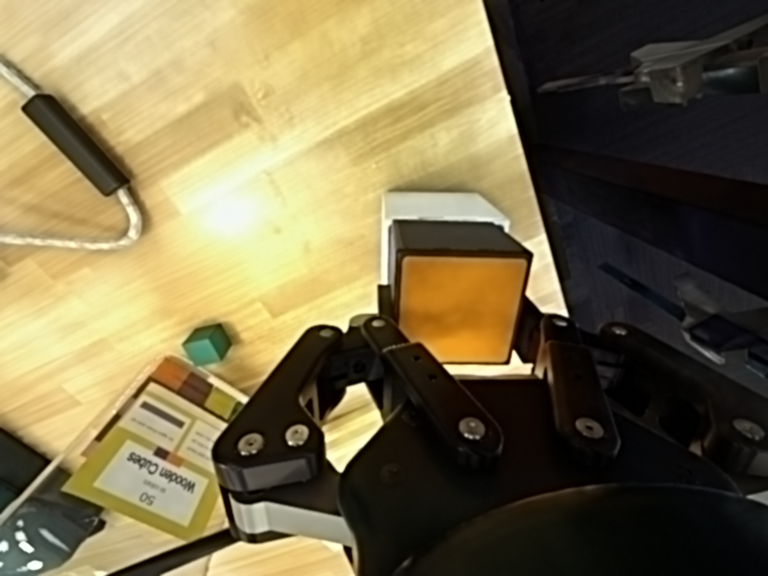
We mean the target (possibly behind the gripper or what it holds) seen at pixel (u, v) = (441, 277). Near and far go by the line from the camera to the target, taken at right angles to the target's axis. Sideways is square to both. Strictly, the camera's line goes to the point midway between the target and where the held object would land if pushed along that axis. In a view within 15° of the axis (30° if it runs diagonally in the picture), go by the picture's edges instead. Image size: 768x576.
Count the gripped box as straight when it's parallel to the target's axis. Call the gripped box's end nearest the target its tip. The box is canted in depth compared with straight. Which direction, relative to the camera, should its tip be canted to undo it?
Toward the camera
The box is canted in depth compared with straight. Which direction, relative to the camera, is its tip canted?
Away from the camera
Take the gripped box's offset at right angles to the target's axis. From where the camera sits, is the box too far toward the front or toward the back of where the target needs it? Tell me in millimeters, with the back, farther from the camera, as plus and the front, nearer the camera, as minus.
-11.7 mm
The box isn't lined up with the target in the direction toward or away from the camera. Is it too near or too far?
Too near
